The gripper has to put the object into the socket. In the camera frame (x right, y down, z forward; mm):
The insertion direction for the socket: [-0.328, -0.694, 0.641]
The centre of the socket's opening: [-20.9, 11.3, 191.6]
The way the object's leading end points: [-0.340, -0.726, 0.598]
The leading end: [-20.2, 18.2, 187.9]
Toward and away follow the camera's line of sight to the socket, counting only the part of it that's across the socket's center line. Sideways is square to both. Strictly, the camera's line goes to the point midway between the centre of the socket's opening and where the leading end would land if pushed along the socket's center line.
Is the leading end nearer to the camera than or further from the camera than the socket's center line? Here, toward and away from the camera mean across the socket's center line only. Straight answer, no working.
Further
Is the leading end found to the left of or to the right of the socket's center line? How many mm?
2.1 mm left
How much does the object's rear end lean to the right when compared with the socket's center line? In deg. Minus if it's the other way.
0
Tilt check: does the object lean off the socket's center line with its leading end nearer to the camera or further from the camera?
Nearer
